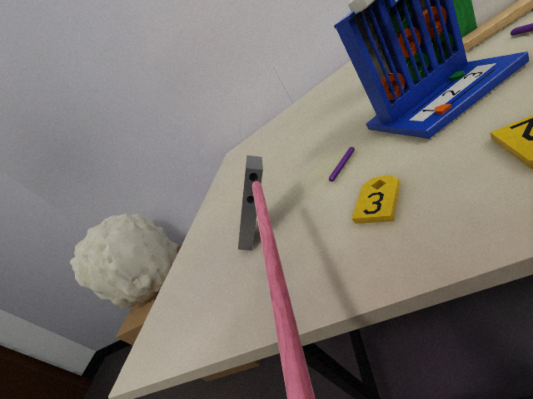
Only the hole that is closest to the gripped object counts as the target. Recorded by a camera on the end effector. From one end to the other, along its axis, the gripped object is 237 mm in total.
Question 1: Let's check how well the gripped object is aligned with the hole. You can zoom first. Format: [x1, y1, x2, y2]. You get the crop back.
[210, 150, 310, 250]
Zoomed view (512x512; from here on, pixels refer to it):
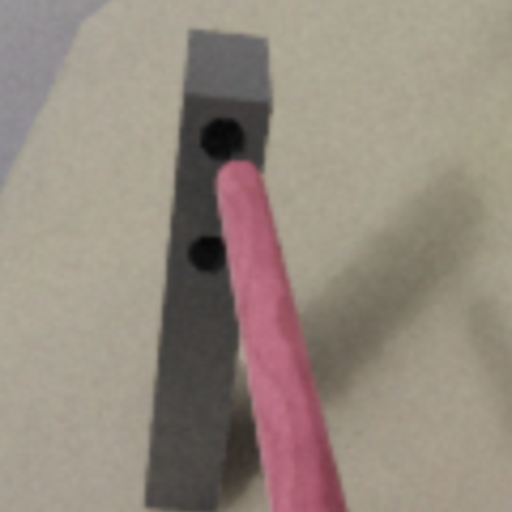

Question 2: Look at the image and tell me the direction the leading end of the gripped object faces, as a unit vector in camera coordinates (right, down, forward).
[-0.13, -0.48, 0.87]

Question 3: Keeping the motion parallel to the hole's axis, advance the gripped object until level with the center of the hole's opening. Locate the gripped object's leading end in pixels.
(235, 138)

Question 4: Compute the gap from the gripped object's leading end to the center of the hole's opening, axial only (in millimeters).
14

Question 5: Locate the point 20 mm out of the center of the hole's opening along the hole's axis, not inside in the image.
(222, 179)

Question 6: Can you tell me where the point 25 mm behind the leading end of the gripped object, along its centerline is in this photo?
(247, 222)

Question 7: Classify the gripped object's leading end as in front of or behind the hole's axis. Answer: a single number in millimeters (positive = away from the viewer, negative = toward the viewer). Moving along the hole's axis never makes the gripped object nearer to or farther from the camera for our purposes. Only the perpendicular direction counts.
0

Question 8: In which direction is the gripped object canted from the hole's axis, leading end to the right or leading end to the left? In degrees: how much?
5° left

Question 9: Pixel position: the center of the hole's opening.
(223, 139)

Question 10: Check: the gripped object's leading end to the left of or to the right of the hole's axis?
Right

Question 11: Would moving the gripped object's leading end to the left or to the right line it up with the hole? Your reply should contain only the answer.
Left

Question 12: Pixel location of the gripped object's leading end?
(236, 166)

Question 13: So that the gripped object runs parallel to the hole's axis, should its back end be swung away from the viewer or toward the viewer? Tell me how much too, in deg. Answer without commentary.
1° away
